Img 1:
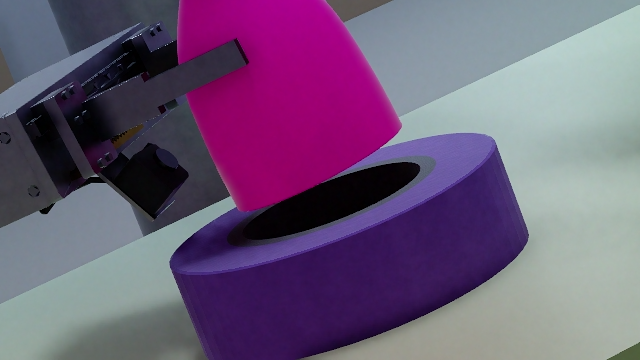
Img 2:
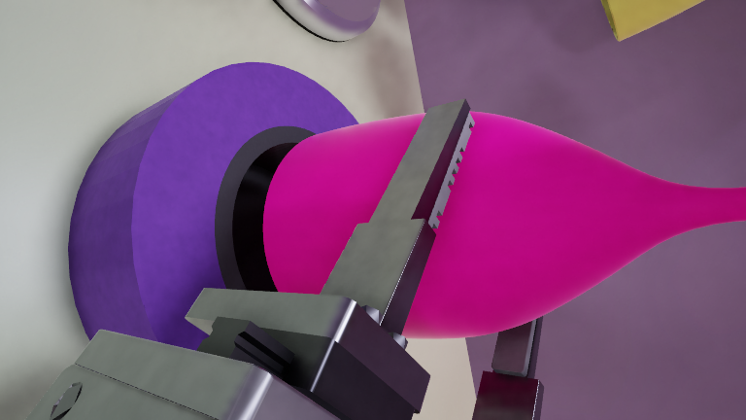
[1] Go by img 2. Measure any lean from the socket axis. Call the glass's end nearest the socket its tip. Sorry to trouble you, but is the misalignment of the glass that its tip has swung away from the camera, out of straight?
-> Yes

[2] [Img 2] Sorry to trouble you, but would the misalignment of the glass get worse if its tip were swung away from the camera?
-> Yes

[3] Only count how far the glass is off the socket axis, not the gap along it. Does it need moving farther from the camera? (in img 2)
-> No.

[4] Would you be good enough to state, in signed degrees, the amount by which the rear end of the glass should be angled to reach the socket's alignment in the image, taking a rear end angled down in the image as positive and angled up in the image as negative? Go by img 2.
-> -5°

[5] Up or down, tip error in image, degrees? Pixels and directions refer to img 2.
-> Up 5°

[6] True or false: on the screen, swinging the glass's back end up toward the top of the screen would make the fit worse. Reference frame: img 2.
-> False
